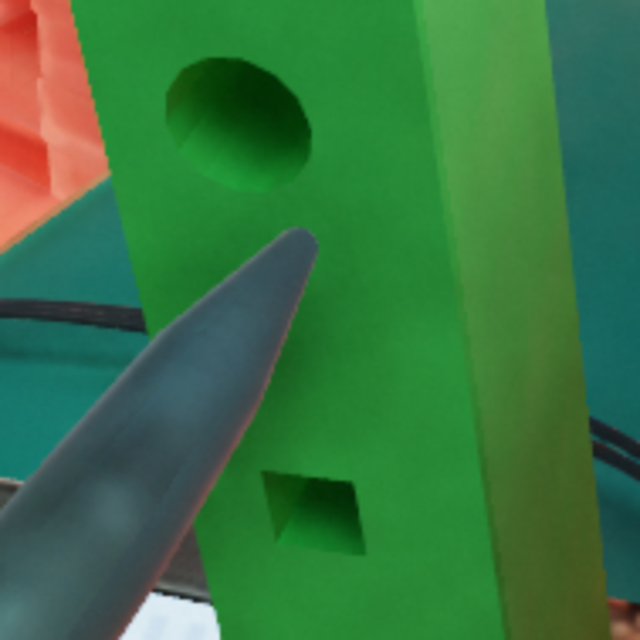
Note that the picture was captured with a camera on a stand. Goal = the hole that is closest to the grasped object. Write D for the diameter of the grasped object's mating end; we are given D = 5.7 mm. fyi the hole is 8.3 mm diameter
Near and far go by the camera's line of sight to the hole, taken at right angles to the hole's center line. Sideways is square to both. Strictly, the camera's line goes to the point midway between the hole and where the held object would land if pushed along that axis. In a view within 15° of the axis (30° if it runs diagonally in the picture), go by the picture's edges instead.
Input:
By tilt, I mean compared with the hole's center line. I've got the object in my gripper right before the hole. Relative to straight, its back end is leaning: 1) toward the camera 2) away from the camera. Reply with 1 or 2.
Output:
1

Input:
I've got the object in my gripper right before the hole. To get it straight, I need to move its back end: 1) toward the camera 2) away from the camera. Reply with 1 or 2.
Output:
2

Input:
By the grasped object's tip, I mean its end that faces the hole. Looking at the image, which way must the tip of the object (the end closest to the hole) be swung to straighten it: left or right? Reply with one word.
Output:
left

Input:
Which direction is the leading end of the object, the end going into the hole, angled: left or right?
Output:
right

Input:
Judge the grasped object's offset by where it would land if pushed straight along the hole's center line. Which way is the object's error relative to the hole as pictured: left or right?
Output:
Right
